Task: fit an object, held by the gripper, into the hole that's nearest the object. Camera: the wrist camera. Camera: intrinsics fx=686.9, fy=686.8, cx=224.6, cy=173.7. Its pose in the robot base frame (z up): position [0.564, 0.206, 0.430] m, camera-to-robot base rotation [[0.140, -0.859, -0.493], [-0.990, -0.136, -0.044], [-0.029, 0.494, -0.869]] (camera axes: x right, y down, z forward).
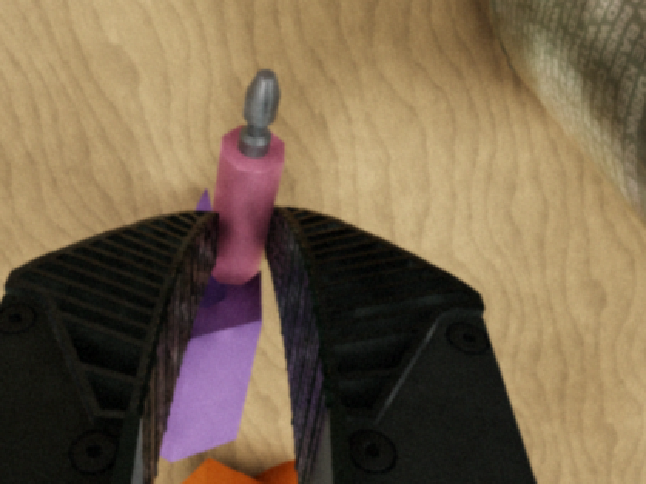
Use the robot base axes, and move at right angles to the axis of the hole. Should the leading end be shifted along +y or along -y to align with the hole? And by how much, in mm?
+y, 7.5 mm
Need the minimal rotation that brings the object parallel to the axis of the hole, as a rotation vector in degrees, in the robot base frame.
[0, 19, -2]
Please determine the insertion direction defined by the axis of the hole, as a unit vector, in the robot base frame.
[-1.00, 0.00, 0.00]
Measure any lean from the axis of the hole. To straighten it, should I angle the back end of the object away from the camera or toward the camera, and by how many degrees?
Away from the camera, 19 degrees
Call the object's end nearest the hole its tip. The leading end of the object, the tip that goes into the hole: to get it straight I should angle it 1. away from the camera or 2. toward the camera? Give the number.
2
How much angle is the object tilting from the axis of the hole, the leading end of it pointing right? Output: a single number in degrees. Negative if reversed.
0
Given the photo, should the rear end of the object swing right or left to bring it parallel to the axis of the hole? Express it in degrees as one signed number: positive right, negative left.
0
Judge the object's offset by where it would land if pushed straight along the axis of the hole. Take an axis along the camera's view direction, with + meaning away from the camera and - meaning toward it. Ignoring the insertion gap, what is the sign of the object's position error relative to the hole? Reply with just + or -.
+
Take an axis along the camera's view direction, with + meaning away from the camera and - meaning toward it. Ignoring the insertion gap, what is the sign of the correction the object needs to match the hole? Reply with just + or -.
-
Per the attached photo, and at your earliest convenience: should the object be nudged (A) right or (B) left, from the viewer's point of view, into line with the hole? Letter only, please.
B
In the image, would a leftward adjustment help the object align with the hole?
Yes
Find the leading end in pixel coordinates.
(231, 262)
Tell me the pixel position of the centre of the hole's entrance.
(195, 285)
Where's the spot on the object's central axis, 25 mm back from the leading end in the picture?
(244, 192)
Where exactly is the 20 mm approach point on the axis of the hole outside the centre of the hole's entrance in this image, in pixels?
(207, 210)
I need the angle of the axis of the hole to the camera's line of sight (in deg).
51°
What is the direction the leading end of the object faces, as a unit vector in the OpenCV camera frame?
[-0.10, 0.66, 0.75]
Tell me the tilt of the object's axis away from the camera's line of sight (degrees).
35°
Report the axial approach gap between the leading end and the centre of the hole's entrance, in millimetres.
2.6 mm
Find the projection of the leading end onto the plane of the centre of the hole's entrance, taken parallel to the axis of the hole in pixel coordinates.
(230, 271)
